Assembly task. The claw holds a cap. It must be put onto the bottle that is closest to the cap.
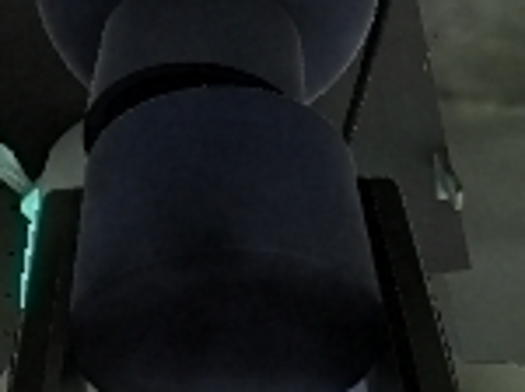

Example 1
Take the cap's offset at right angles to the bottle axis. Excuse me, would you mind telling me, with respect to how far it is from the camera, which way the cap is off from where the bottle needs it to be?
Too far from the camera
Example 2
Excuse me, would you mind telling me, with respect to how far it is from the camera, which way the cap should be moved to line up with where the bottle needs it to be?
Nearer the camera
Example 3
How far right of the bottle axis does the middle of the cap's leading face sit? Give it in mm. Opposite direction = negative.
4
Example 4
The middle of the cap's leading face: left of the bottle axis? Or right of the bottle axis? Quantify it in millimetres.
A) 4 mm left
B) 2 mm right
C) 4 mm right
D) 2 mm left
C
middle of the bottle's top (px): x=195, y=145
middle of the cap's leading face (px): x=219, y=177
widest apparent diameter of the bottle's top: 227 px
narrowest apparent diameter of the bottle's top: 154 px
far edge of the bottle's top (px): x=192, y=217
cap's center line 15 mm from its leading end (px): x=222, y=263
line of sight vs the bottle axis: 49°
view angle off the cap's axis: 51°
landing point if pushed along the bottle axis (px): x=219, y=158
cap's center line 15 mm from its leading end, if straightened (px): x=216, y=263
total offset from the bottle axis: 5 mm
